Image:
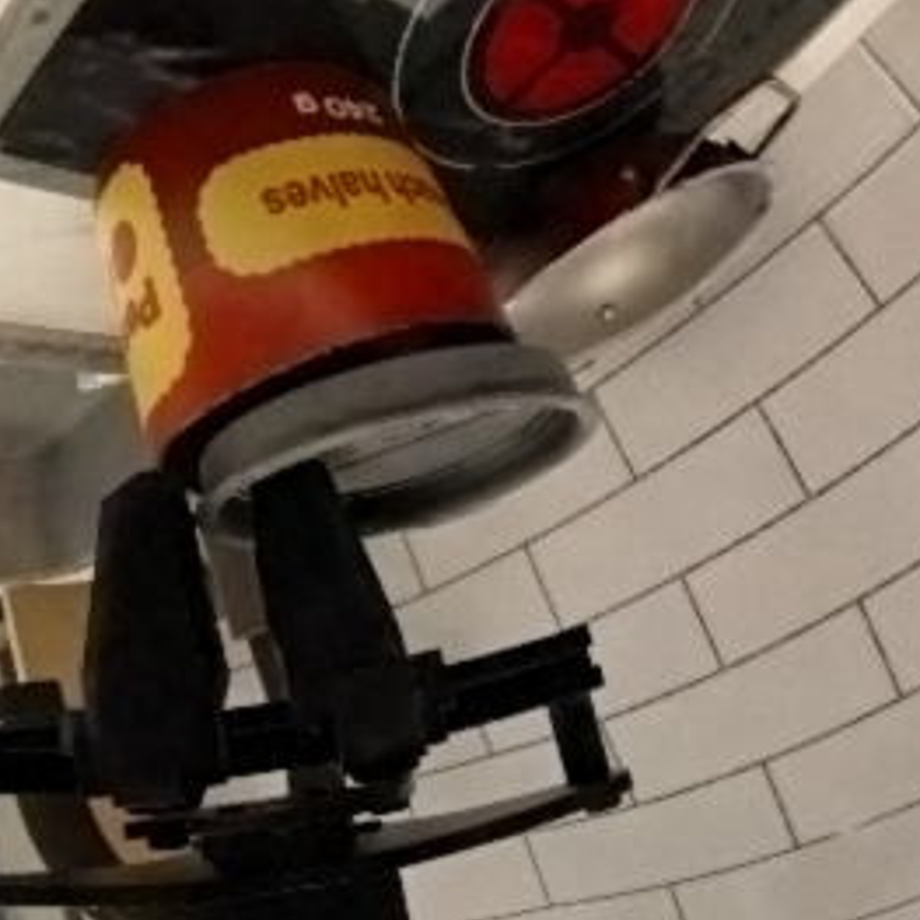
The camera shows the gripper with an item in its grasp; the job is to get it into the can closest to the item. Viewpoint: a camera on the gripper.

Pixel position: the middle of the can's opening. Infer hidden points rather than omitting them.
(343, 421)
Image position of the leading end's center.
(388, 430)
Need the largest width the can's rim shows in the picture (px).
375 px
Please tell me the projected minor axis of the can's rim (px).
115 px
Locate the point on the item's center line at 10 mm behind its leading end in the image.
(403, 487)
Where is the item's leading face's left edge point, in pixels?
(207, 475)
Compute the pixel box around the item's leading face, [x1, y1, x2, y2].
[198, 338, 567, 493]
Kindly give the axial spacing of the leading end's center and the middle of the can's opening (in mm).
5.4 mm
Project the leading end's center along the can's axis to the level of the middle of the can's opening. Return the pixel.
(376, 402)
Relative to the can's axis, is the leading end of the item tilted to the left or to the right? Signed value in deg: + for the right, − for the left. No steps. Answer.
7
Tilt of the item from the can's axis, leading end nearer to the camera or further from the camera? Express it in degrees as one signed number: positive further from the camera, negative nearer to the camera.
2
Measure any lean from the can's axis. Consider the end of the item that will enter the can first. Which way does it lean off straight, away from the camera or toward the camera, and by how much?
Away from the camera, 2°
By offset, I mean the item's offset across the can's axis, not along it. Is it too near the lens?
Yes
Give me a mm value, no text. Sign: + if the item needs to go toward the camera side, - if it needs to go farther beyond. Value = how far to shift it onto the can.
-3.0
